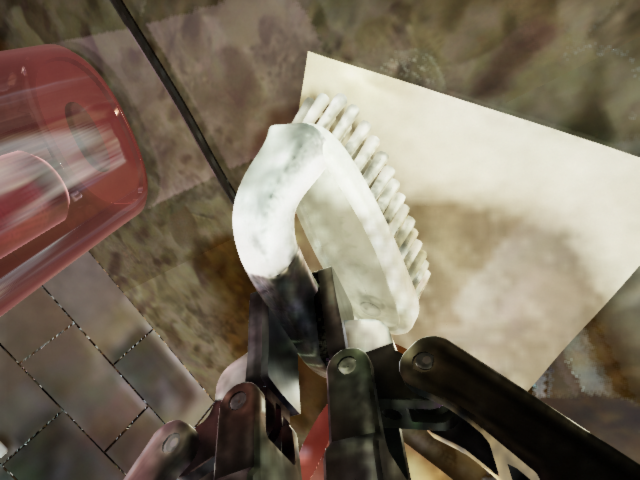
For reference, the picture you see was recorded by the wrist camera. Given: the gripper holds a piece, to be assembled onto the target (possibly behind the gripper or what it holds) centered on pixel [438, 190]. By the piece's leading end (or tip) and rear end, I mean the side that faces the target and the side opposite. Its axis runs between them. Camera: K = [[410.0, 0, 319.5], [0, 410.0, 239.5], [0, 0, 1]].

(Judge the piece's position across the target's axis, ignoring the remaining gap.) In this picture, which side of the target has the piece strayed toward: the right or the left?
It has strayed toward the left.
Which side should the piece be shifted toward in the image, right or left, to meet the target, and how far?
Right, 22.6 mm
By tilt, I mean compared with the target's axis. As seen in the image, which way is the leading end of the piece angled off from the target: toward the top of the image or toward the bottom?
top
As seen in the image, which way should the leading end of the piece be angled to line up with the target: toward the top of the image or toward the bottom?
bottom
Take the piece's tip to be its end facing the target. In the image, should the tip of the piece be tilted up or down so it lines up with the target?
down
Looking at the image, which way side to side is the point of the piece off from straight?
Right
